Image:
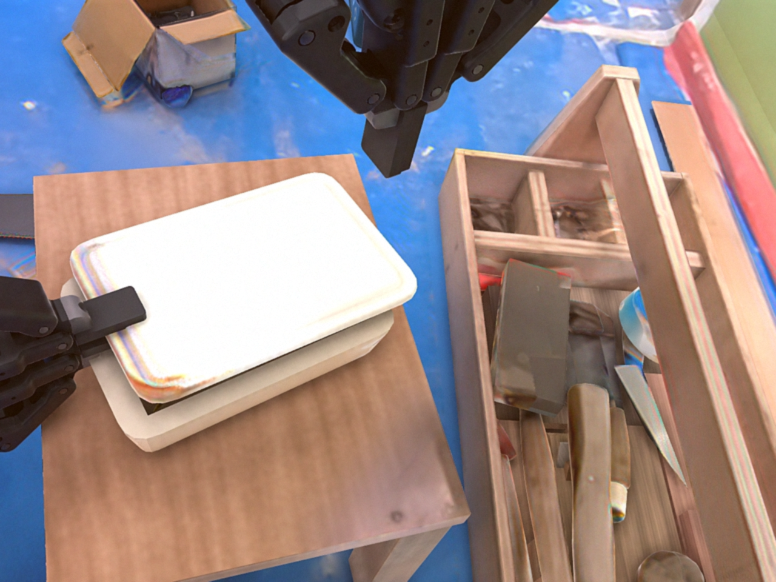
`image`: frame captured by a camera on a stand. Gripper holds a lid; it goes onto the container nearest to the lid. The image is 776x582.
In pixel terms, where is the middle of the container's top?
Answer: (233, 304)
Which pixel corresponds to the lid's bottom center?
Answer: (249, 274)
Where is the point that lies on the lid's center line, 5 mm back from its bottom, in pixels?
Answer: (249, 269)
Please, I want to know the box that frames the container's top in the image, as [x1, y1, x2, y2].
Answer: [51, 193, 403, 449]
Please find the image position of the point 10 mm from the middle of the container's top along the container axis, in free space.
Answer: (233, 295)
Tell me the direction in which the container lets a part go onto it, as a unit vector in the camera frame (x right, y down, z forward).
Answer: [-0.18, 0.56, 0.81]
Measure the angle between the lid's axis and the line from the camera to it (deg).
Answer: 41°
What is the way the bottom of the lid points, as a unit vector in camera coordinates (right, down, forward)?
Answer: [-0.16, 0.64, 0.75]
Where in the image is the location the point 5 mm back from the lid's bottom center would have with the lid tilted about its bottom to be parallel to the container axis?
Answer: (249, 269)
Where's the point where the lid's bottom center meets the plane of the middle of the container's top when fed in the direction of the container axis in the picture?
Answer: (248, 283)
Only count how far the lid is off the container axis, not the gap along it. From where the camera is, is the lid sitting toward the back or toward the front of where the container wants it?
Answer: back
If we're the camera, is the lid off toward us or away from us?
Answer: away from us
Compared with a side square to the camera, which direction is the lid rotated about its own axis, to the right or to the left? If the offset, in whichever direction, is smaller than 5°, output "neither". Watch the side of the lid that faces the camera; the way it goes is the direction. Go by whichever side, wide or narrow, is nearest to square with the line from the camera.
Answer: right
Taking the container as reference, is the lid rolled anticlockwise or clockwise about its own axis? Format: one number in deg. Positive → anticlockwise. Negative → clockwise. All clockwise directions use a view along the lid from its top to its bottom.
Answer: +1
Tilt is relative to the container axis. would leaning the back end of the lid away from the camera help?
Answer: no
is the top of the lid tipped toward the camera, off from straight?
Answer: no
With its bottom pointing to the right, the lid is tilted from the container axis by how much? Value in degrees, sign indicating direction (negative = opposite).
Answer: +1
